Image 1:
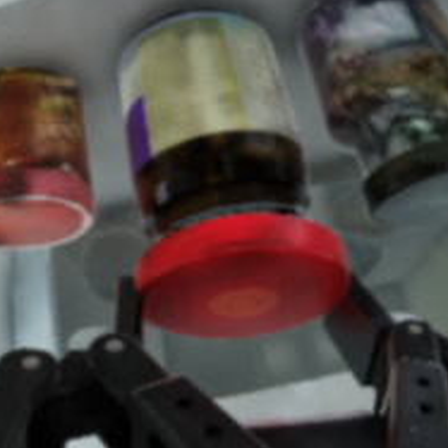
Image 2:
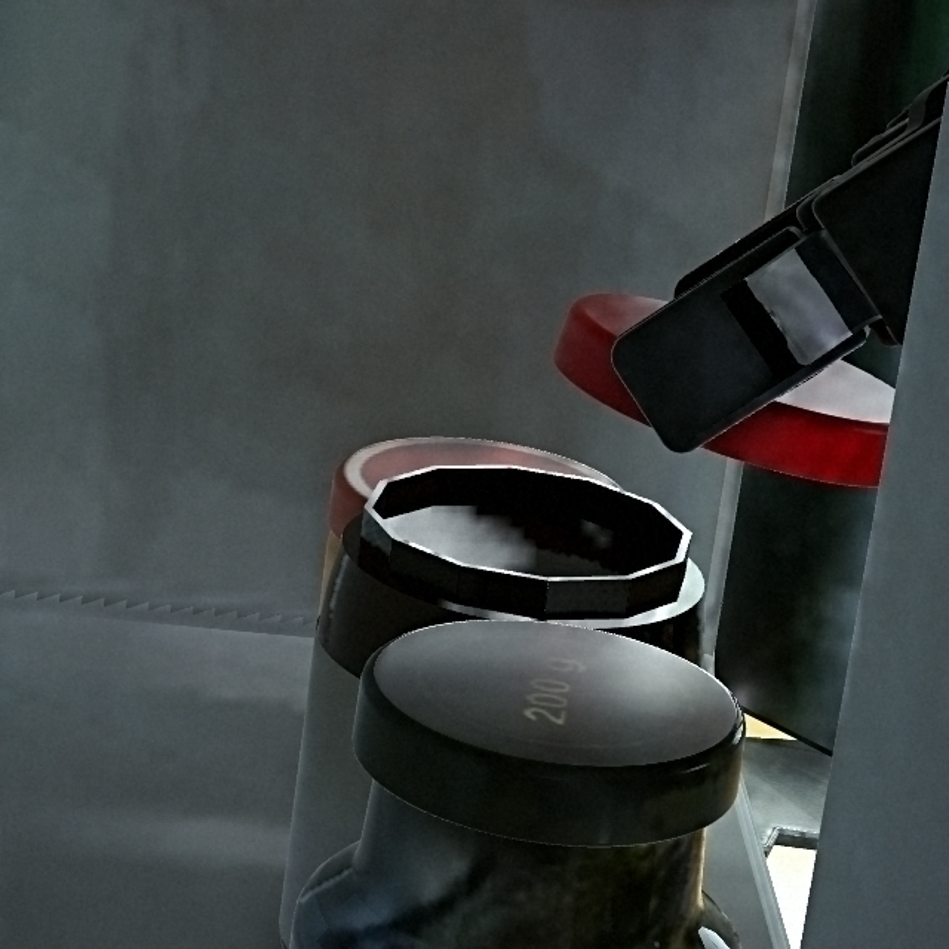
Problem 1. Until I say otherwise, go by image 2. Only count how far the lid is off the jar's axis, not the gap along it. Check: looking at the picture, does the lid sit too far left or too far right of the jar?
Too far right
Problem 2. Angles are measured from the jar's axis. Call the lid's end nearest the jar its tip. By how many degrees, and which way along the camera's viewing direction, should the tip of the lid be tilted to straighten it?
4.9° away from the camera
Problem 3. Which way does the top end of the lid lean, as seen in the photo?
Right
